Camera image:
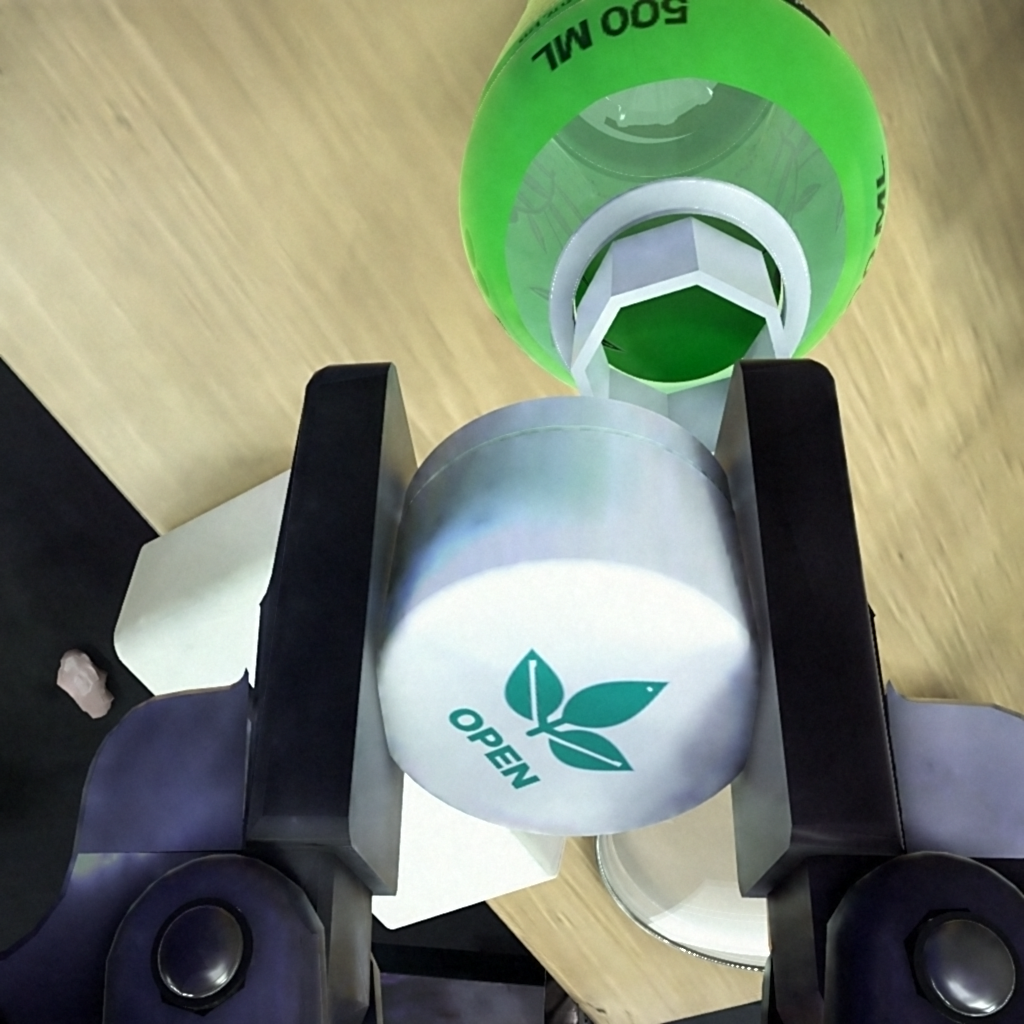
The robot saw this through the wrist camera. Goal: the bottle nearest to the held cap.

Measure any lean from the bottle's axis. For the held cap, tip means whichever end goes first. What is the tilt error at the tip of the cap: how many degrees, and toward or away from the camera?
5° toward the camera

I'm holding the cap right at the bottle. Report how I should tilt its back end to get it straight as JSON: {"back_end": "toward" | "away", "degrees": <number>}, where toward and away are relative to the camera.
{"back_end": "toward", "degrees": 5}

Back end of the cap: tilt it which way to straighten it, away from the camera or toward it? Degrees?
Toward the camera, 5°

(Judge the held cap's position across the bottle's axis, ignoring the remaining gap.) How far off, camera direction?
1 mm too far from the camera.

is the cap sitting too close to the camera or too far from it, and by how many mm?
too far from the camera, 1 mm

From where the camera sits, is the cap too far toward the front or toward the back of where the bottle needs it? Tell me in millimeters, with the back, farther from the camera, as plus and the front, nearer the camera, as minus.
+1 mm

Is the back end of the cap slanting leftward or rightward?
It slants rightward.

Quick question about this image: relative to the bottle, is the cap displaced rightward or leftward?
It's displaced leftward.

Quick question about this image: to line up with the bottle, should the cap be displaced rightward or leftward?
It should be displaced rightward.
